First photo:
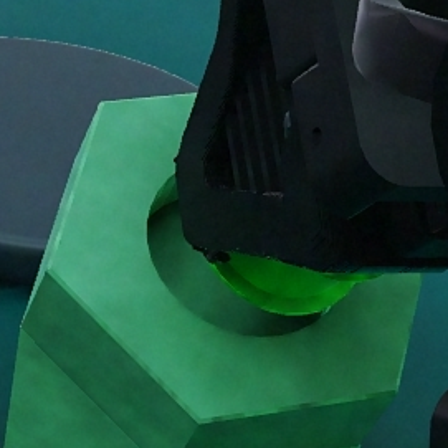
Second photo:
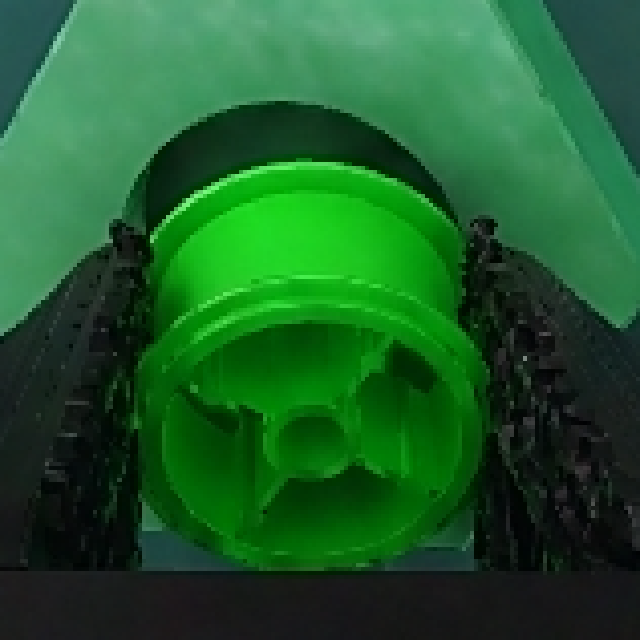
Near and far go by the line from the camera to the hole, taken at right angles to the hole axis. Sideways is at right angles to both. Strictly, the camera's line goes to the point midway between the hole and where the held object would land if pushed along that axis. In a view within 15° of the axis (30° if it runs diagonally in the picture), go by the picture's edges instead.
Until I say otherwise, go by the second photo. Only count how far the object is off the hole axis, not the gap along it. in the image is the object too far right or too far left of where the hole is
too far right

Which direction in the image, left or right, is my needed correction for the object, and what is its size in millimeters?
Left, 2.5 mm

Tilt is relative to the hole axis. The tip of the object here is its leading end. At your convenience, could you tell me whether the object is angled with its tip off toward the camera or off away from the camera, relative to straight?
Toward

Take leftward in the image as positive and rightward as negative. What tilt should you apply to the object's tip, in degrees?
-13°
